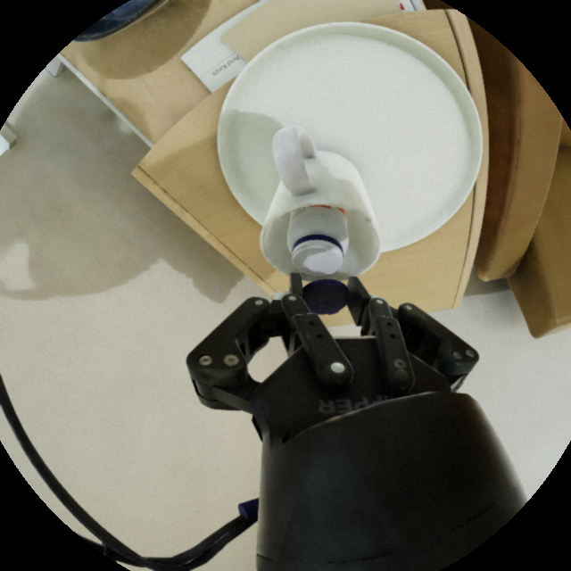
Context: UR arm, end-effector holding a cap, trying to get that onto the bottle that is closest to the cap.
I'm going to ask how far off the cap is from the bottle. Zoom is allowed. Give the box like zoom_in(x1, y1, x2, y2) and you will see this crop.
zoom_in(260, 240, 370, 350)
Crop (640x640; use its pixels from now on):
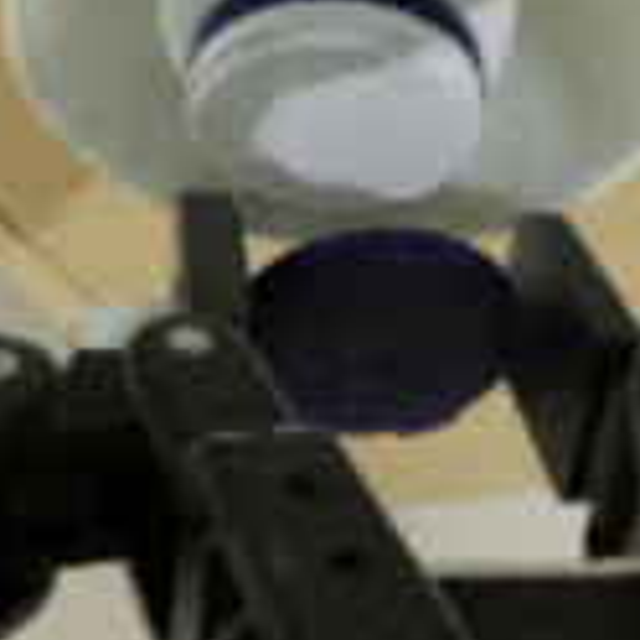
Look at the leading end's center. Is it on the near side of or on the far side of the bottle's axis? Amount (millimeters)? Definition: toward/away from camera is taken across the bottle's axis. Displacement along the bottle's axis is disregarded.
17 mm to the far side
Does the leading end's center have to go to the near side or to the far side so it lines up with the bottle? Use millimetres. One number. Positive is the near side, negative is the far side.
17
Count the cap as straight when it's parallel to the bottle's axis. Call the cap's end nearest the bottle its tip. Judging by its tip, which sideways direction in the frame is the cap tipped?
Left
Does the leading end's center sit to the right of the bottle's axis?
Yes
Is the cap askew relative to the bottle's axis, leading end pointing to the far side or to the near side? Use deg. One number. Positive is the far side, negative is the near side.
9.1
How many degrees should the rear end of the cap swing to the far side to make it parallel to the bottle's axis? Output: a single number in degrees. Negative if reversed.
9.1
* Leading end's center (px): [374, 329]
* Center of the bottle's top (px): [332, 138]
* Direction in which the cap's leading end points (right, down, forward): [0.02, -0.76, 0.65]
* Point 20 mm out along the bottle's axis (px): [327, 276]
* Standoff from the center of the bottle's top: 18 mm
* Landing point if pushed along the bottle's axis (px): [376, 215]
